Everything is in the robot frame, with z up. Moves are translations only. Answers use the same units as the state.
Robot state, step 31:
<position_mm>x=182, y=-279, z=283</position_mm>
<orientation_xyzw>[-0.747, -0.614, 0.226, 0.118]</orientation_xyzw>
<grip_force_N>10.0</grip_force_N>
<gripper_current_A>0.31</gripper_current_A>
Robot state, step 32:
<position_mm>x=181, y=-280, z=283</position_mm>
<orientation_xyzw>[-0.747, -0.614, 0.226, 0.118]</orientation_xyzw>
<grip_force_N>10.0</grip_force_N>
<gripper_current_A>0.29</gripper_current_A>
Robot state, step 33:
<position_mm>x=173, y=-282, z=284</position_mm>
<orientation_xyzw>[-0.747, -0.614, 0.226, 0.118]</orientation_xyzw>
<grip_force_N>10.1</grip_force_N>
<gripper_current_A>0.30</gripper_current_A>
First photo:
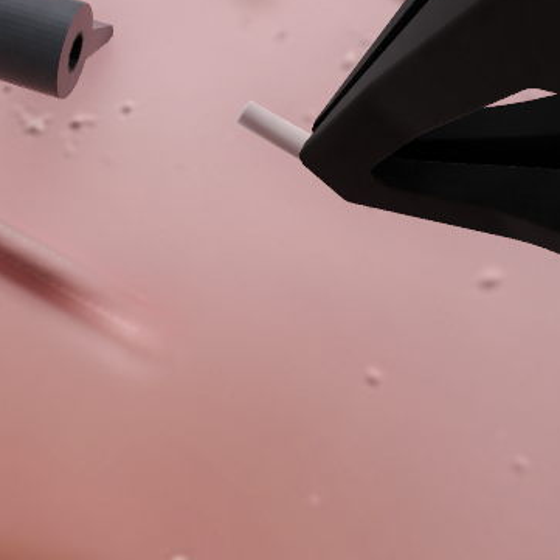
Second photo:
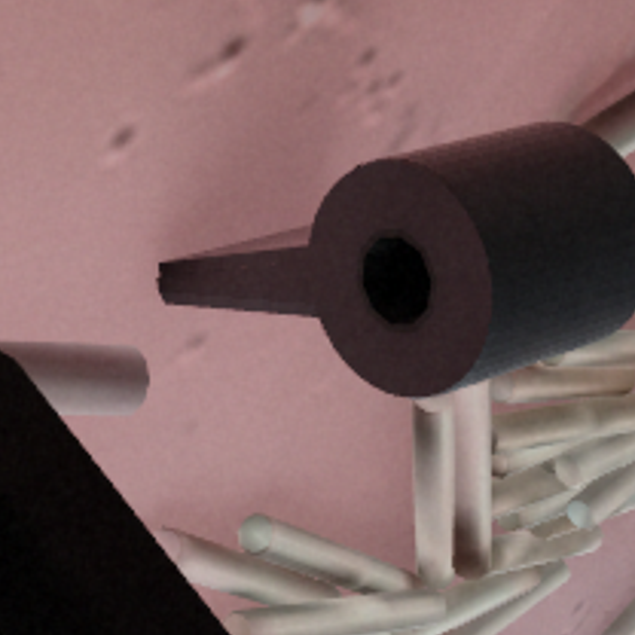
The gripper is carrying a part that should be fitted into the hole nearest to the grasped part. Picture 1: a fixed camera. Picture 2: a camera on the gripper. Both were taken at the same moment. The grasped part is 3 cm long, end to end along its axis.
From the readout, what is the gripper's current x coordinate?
173 mm
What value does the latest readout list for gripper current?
0.30 A
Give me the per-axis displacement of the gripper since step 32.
x=-8, y=-2, z=1
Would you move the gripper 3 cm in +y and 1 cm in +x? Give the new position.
x=183, y=-252, z=284
